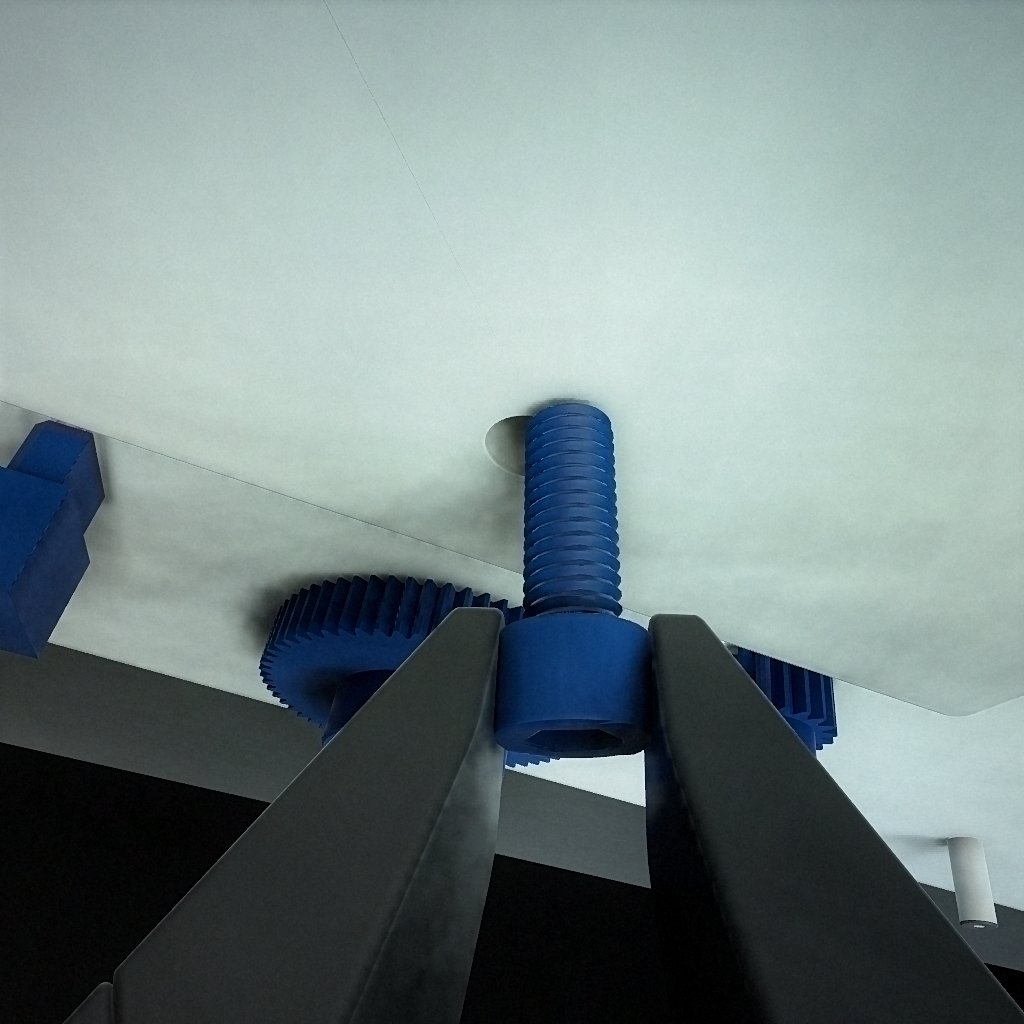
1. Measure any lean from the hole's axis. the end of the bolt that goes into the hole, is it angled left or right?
left
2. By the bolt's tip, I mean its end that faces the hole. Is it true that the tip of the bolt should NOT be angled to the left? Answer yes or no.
yes
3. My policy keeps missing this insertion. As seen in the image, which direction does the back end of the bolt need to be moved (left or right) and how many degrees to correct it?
Left, 8 degrees
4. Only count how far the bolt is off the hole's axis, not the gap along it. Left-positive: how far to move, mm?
3.3 mm
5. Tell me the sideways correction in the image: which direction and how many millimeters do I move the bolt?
Left, 3.3 mm
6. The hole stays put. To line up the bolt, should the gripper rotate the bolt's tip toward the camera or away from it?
Rotate the tip 7° away from the camera.
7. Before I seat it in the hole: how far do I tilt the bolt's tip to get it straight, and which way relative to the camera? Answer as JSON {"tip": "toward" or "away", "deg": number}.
{"tip": "away", "deg": 7}
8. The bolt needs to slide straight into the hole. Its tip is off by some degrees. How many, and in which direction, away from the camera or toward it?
7 degrees, toward the camera.
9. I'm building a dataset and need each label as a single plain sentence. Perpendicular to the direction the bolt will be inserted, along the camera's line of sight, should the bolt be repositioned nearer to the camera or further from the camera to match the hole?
It should be repositioned further from the camera.
